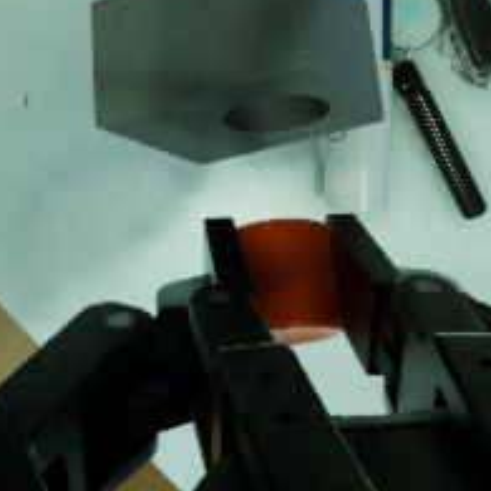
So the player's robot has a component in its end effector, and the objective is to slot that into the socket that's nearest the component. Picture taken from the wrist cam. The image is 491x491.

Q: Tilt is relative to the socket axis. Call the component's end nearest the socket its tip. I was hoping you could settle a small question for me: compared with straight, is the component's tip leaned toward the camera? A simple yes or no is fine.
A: No
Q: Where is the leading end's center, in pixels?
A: (275, 236)
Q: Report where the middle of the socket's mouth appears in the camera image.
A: (276, 115)
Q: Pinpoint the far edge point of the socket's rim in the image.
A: (277, 131)
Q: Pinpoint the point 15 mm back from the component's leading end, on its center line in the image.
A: (282, 295)
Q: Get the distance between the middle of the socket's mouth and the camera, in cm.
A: 18.3 cm
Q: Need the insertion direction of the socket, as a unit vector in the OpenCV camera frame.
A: [-0.07, -0.96, 0.26]
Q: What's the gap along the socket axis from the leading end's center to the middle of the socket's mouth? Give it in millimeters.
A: 32 mm
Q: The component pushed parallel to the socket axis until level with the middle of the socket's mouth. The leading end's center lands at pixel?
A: (262, 116)
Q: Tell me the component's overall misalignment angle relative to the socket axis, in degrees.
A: 8
